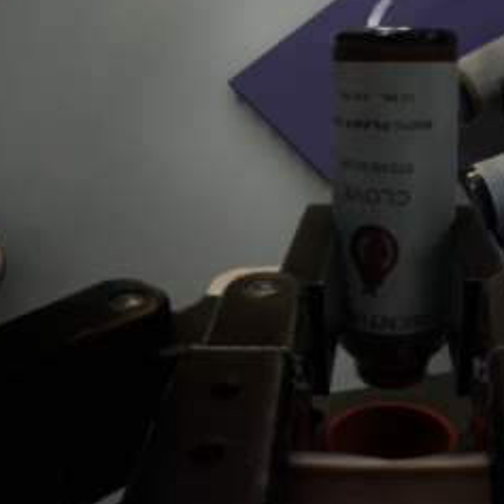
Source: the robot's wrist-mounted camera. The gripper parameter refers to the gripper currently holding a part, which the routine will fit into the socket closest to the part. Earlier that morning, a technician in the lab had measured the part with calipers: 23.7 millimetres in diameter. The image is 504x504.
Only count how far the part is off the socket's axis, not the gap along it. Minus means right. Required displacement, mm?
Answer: -0.8 mm
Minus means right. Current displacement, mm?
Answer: 0.8 mm
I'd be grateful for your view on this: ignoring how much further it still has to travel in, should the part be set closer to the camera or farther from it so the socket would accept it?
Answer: closer
